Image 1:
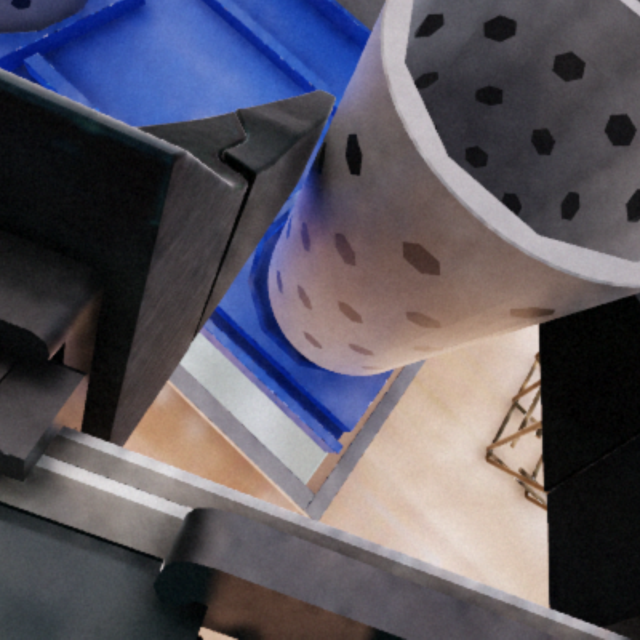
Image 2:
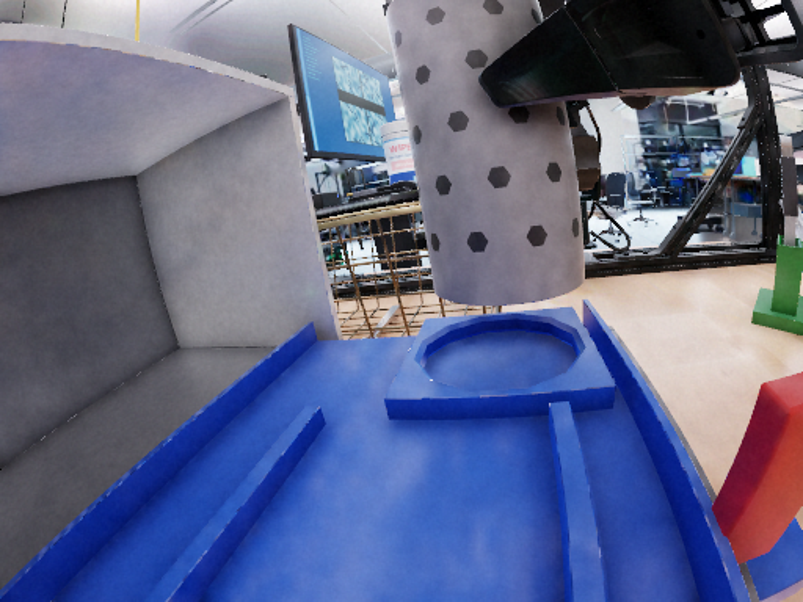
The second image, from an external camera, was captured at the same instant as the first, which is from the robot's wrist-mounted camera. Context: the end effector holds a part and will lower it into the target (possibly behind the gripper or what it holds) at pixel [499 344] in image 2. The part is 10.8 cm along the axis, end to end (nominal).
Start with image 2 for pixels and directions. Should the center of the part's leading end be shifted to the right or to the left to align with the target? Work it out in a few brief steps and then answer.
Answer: Lower end at (509, 280), target at (499, 344)
Gap along the axis ≈ 24.3 mm
Pushed straight in, it lands at (513, 338)
Its miss has a component of 14.7 px to the right
Scale that way ≈ 2.48 px/mm
Offset = 14.7 / 2.48 = 5.9 mm
=> left
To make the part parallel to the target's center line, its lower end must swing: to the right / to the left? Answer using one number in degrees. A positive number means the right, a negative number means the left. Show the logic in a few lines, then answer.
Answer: Lower end at (509, 280)
50 mm back along its center line: (491, 147)
If it were straight, that would be at (491, 147)
The difference has a component of 0.3 px to the right
At about 2.74 px/mm, that's 0.3 / 2.74 = 0.1 mm
Its top leans asin(0.1 / 50) = 0° that way
=> 0
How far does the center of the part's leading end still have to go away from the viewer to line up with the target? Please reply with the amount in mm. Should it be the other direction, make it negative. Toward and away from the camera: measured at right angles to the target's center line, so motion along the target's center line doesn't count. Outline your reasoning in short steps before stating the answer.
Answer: Image 2: lower end at (509, 280), target at (499, 344)
Image 1: lower end at (357, 280), target at (341, 279)
Let g be the gap along the axis, d the offset away from image 2's camera, and s the offset to the right in image 2
s ≈ 5.9 mm
In image 2 it looks 23.6 mm out along the axis: 0.9 g + 0.43 d - 0.01 s = 23.6
In image 1 it looks 4.3 mm across the axis (right is positive): 1.0 d + 0.04 s = 4.3
Solving: g = 24.3 mm, d = 4.1 mm
=> -4.1
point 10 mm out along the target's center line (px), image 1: (348, 272)
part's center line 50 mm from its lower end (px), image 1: (416, 227)
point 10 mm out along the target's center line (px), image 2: (497, 320)
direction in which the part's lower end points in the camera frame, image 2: [0.17, 0.95, 0.28]
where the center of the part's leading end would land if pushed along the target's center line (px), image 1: (339, 298)
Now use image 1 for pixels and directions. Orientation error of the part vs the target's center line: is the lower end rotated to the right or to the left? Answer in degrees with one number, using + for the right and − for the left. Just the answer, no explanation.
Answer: 0
